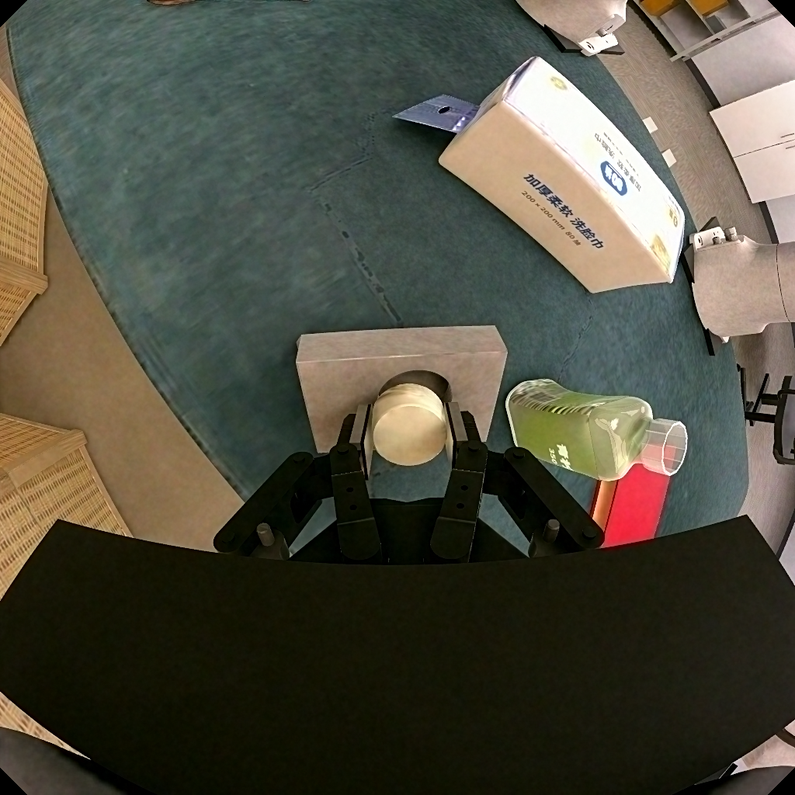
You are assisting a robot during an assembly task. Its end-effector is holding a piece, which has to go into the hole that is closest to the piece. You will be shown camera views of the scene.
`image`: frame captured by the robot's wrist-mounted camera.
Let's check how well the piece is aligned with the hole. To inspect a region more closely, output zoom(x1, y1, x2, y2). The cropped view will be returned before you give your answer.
zoom(270, 330, 450, 510)
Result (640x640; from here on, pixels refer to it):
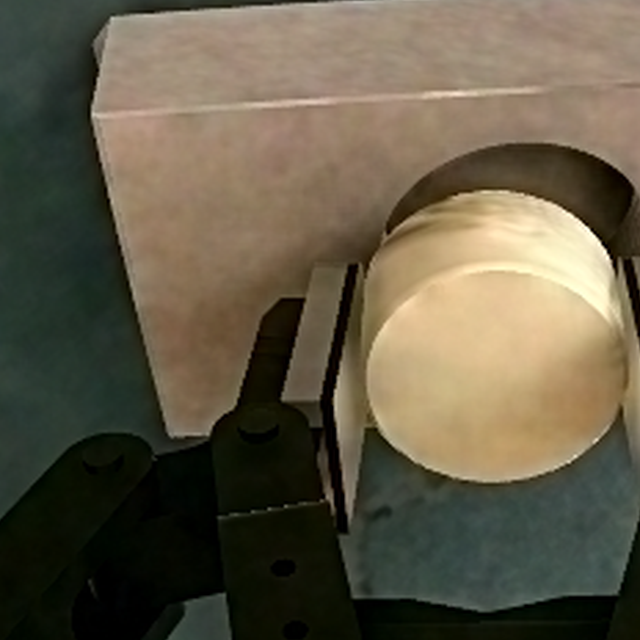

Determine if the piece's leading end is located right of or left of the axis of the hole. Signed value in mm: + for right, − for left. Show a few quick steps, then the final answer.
Leading end at (490, 305), hole at (516, 246)
Gap along the axis ≈ 12.1 mm
Pushed straight in, it lands at (482, 250)
Its miss has a component of 33.3 px left
Scale that way ≈ 6.37 px/mm
Offset = 33.3 / 6.37 = 5.2 mm
Answer: -5.2

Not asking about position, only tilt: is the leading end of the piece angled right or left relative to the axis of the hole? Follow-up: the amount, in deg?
right, 2°

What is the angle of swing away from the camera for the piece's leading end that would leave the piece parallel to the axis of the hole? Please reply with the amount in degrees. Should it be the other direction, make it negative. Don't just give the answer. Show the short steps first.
If it were straight, the piece would be seen about 47° from end-on
It's seen about 32° from end-on
Its rear end leans 47 - 32 = 15° closer to the camera, so its leading end points farther from the camera
Answer: -15
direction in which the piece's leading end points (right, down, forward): [-0.01, -0.48, 0.87]
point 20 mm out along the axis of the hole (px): (531, 341)
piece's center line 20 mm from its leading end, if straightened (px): (505, 408)
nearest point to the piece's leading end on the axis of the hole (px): (525, 302)
